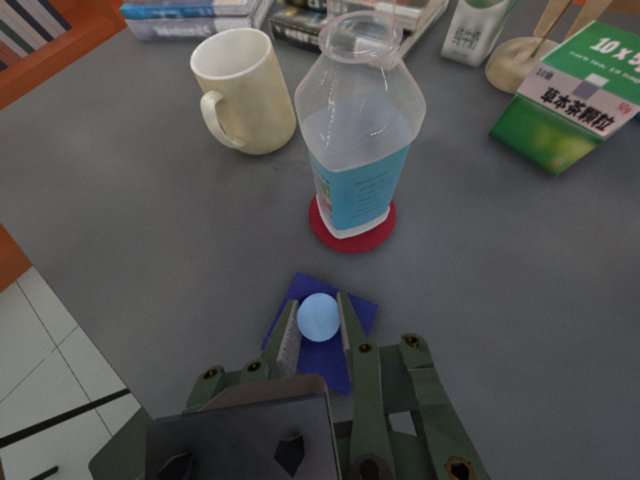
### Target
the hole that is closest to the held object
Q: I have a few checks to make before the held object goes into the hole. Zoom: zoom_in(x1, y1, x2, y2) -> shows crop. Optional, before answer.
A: zoom_in(260, 260, 380, 380)
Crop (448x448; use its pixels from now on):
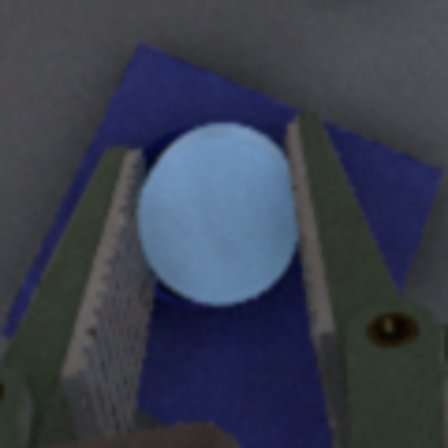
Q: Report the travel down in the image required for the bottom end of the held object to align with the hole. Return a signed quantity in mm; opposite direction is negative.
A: +2.4
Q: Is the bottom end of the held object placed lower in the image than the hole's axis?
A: No
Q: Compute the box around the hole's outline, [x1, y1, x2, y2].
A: [114, 127, 282, 306]
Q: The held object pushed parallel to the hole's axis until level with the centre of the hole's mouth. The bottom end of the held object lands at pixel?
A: [227, 201]
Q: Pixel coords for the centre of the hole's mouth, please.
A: [198, 213]
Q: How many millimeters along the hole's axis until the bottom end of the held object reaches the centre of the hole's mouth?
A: Unclear when looking along the axis: probably 0 to 10 mm. A side view would settle it.
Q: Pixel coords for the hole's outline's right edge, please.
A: [283, 212]
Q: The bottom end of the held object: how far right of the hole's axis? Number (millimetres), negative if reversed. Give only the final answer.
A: +6.4
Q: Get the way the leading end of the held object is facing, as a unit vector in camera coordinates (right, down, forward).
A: [0.07, 0.12, 0.99]
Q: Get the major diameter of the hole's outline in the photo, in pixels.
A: 181 px
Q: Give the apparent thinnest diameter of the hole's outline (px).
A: 168 px
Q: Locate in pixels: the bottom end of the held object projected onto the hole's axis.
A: [193, 211]
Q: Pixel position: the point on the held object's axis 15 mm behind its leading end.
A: [218, 216]
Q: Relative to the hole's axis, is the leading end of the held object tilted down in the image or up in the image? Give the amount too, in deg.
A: Up, 15.0°
